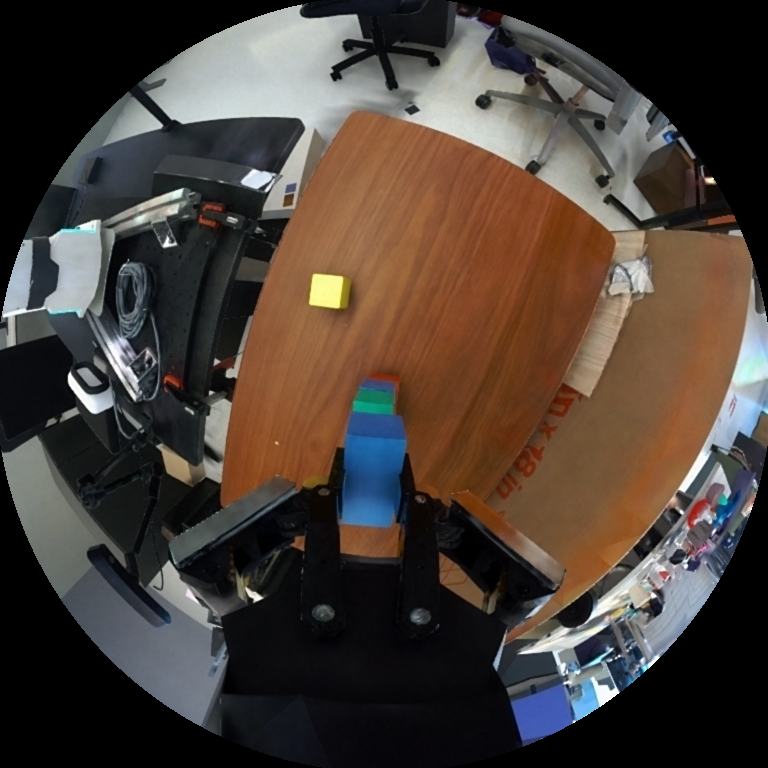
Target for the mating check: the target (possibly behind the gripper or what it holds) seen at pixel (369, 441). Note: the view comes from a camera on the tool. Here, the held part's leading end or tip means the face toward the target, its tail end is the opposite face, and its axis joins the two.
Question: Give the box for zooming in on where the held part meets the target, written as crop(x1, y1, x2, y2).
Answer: crop(270, 350, 450, 530)
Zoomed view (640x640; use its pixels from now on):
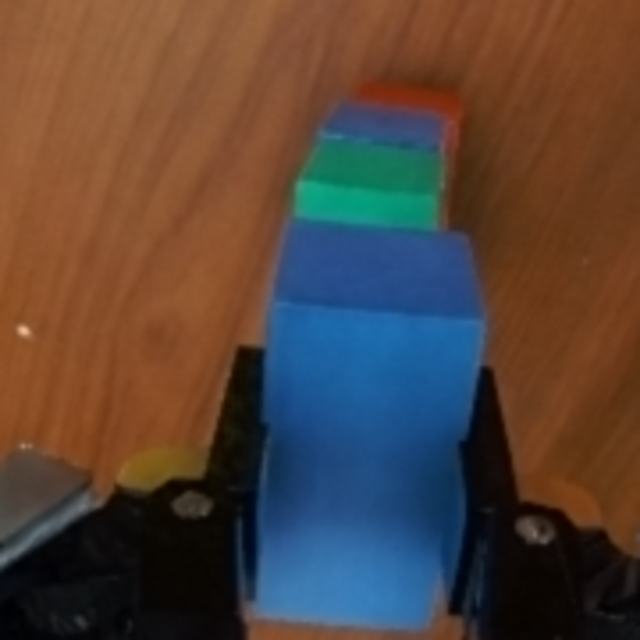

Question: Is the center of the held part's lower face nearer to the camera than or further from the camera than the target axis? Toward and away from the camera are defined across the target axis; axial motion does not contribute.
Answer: Nearer

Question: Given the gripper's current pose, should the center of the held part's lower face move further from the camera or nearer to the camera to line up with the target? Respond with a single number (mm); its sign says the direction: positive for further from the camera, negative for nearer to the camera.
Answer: 7

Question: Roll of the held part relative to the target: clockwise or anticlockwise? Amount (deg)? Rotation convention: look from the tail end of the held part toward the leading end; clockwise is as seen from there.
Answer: 1 deg clockwise

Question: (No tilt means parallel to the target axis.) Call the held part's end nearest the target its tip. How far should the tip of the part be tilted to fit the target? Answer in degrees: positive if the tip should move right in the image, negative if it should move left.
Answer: +7°

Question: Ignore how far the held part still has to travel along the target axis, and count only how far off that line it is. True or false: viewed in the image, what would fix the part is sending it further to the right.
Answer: False

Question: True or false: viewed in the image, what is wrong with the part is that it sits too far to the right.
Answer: True

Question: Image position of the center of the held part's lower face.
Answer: (359, 382)

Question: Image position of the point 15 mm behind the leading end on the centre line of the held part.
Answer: (357, 434)

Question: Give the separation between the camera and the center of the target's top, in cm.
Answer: 19.6 cm

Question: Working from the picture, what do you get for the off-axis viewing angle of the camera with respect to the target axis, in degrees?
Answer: 29

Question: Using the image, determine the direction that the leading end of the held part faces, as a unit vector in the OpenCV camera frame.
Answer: [-0.02, -0.30, 0.95]

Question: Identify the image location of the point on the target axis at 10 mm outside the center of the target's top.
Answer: (346, 348)

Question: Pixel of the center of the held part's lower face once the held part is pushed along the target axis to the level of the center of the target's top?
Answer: (382, 299)

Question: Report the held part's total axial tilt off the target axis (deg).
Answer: 7
